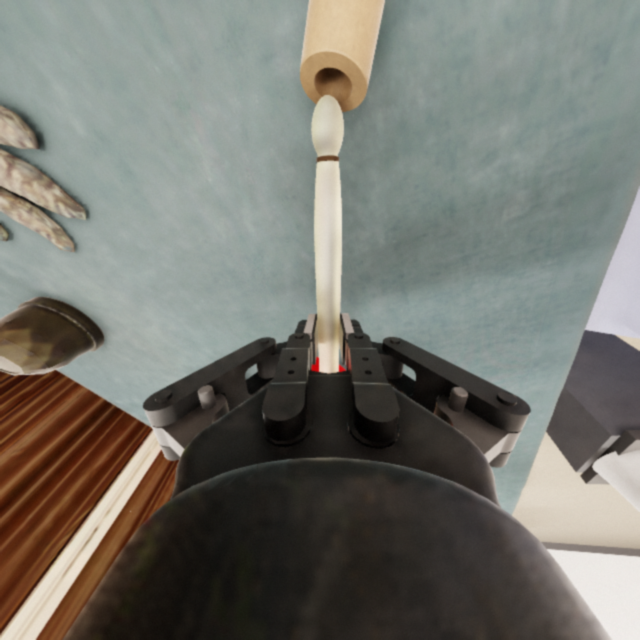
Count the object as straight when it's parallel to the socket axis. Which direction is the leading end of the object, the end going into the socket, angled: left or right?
left
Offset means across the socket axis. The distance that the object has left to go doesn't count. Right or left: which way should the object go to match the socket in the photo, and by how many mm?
Right, 1.8 mm
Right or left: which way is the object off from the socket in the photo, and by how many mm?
Left, 1.8 mm
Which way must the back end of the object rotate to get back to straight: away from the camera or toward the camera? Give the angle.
Toward the camera, 16°
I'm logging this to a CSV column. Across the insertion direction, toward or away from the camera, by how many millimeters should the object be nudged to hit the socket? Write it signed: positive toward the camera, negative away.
3.1
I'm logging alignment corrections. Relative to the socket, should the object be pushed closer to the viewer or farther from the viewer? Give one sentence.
It should be pushed closer to the viewer.
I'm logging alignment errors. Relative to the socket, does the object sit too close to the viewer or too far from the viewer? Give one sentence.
It sits too far from the viewer.
